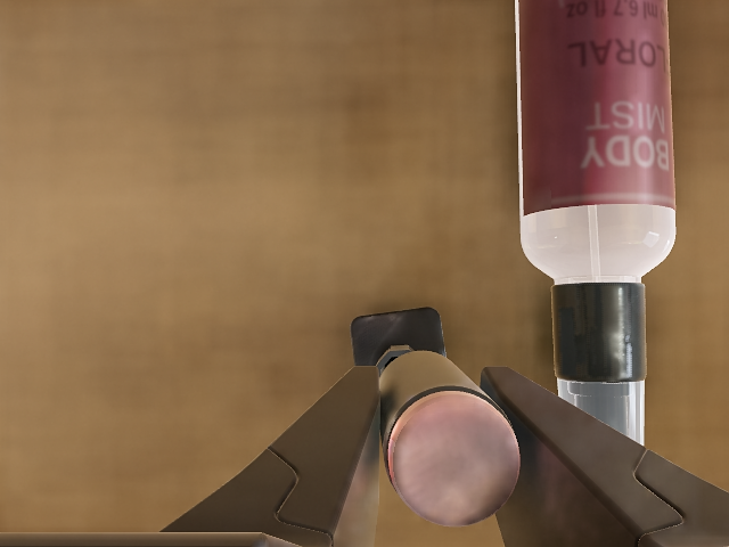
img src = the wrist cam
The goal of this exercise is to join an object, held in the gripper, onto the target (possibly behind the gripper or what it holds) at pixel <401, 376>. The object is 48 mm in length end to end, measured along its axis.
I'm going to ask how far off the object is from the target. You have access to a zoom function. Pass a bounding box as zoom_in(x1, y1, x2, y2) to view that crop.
zoom_in(330, 310, 470, 450)
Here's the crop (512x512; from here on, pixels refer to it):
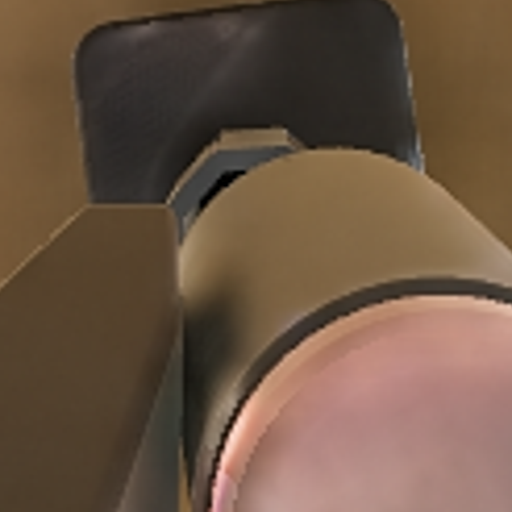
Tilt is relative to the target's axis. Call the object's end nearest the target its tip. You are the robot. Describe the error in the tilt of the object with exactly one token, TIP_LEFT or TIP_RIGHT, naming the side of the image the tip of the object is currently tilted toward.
TIP_LEFT
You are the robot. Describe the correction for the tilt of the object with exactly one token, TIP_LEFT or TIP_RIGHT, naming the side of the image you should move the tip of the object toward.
TIP_RIGHT
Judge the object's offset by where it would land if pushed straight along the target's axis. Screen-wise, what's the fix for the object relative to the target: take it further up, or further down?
Take it further up on the screen.
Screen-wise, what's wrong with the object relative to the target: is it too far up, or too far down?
It's too far down on the screen.
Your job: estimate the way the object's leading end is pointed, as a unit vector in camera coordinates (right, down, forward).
[0.00, 0.02, 1.00]
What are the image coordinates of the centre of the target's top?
(259, 244)
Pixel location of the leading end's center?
(334, 317)
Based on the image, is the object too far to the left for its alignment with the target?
No
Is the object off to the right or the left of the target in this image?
The right
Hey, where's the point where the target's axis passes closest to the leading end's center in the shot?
(262, 288)
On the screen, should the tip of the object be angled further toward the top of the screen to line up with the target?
No
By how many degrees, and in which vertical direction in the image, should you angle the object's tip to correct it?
3.1° down
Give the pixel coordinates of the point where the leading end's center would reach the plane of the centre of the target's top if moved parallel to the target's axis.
(317, 267)
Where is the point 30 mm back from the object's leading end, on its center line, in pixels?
(399, 443)
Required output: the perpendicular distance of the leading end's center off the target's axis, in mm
3.9 mm
